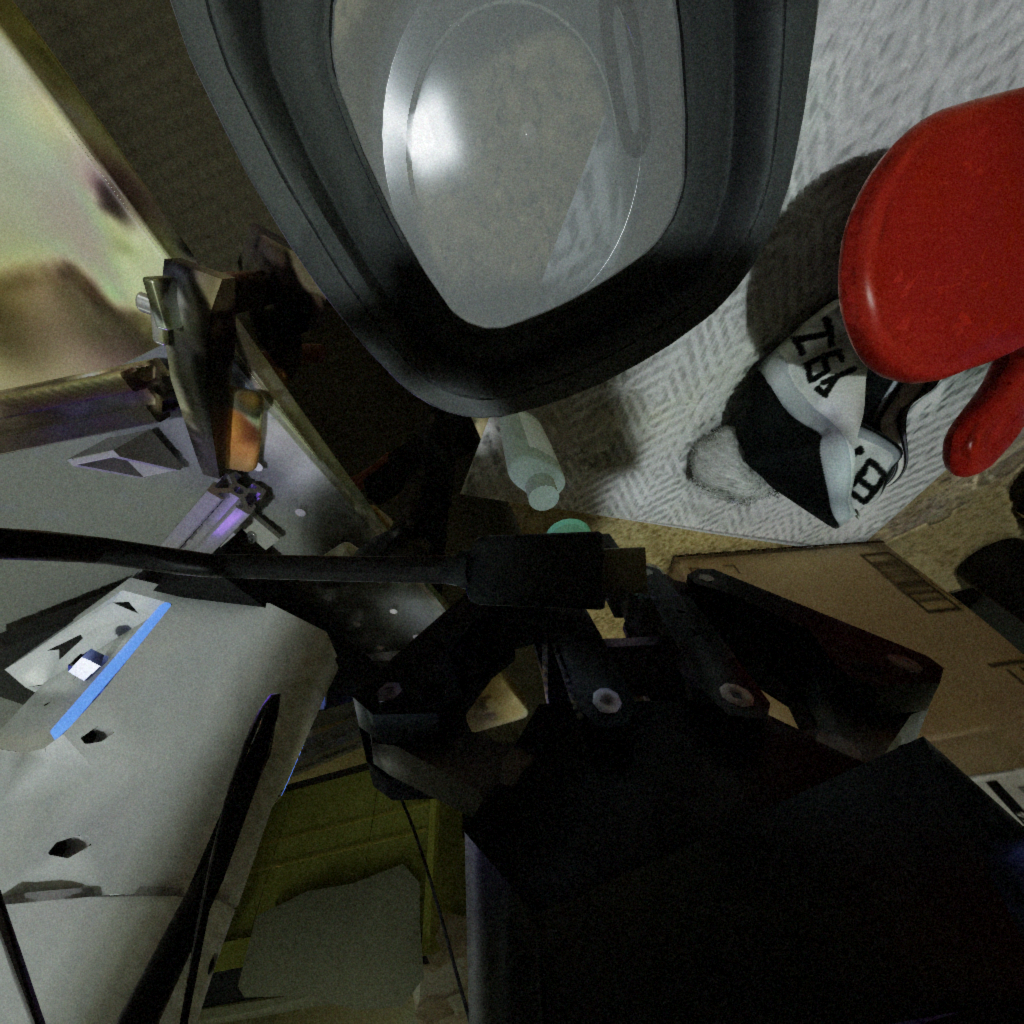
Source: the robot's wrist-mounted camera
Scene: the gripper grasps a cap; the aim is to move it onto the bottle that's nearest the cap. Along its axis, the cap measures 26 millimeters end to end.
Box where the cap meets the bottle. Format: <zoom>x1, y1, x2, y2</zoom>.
<zoom>500, 460, 600, 560</zoom>
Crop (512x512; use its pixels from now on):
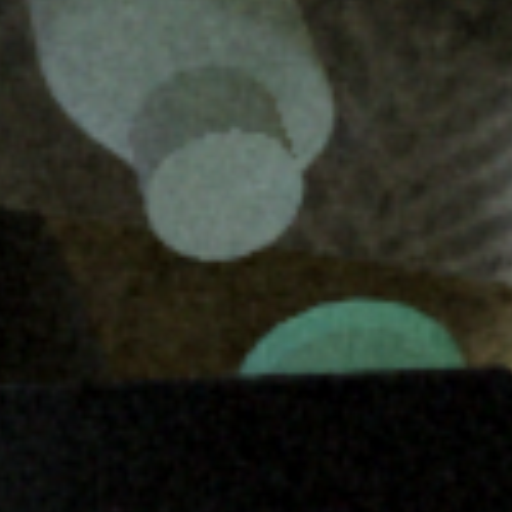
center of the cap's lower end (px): (348,387)

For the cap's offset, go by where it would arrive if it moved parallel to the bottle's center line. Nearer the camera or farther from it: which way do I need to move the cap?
Nearer the camera.

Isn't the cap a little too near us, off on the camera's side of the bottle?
No
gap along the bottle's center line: 32.3 mm
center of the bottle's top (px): (224,197)
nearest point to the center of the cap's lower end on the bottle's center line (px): (284,390)
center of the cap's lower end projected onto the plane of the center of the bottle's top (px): (280,195)
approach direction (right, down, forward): [-0.11, -0.61, 0.79]
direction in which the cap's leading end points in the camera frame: [-0.05, -0.62, 0.79]
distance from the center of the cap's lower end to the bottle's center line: 6.3 mm
